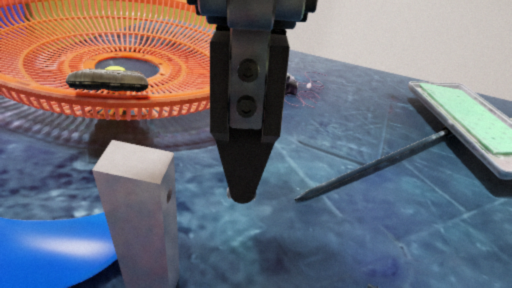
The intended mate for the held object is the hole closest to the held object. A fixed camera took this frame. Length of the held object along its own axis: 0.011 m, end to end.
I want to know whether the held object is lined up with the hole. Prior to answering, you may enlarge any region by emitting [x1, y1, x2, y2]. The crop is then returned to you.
[130, 110, 260, 240]
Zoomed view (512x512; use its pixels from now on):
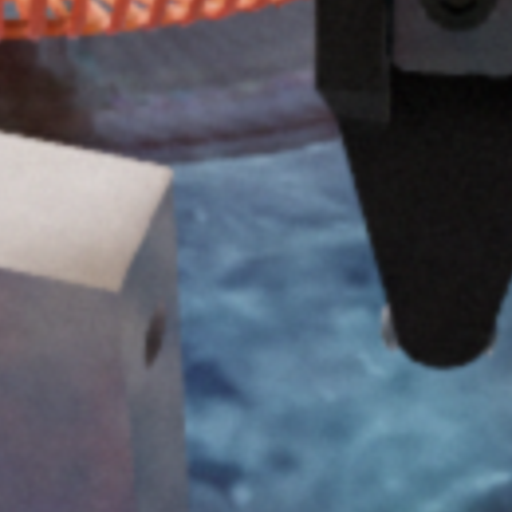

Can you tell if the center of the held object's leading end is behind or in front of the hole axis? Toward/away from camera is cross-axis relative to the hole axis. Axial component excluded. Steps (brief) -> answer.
Leading end at [382, 312], hole at [156, 333]
Gap along the axis ≈ 21.9 mm
Pushed straight in, it lands at [150, 264]
Its miss has a component of 21.9 px toward the viewer
Scale that way ≈ 2.5 px/mm
Offset = 21.9 / 2.5 = 8.8 mm
=> in front

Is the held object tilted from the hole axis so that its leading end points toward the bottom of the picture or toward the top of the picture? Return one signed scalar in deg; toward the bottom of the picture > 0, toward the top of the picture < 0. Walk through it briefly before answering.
Leading end at [382, 312]
10 mm back along its center line: [488, 337]
If it were straight, that would be at [489, 334]
The difference has a component of 3.2 px toward the bottom of the picture
At about 11.01 px/mm, that's 3.2 / 11.01 = 0.3 mm
Its tail end leans asin(0.3 / 10) = 2° that way, so its leading end points toward the top of the picture
=> -2
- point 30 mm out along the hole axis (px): [456, 396]
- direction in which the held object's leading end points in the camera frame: [-0.97, -0.23, 0.02]
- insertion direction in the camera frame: [-0.98, -0.20, 0.03]
